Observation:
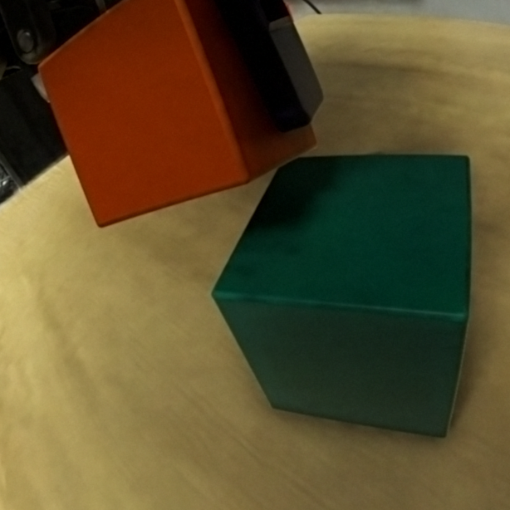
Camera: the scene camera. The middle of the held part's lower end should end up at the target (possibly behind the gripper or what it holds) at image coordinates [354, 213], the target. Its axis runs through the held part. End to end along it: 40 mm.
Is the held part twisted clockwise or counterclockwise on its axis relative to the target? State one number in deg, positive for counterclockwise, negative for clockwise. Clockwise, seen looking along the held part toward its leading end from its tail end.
2

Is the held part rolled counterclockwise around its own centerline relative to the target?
yes

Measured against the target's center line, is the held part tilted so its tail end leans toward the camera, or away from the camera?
away

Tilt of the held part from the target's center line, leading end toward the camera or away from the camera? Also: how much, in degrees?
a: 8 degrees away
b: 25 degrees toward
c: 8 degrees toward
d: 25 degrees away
b

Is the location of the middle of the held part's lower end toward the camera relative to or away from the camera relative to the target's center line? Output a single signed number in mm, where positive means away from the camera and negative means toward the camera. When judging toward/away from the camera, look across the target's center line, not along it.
11.8

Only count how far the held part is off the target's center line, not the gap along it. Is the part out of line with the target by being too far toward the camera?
No

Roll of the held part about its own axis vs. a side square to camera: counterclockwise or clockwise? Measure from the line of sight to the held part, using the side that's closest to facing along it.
clockwise
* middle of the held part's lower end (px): (213, 183)
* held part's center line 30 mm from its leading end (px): (167, 59)
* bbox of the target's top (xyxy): [206, 152, 470, 319]
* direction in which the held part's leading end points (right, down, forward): [0.33, 0.88, 0.34]
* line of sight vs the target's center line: 52 degrees
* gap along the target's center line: 10.9 mm
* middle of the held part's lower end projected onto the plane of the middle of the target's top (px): (229, 220)
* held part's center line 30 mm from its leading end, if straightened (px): (157, 62)
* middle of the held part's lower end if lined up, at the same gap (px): (346, 171)
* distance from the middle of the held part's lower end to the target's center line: 29.6 mm
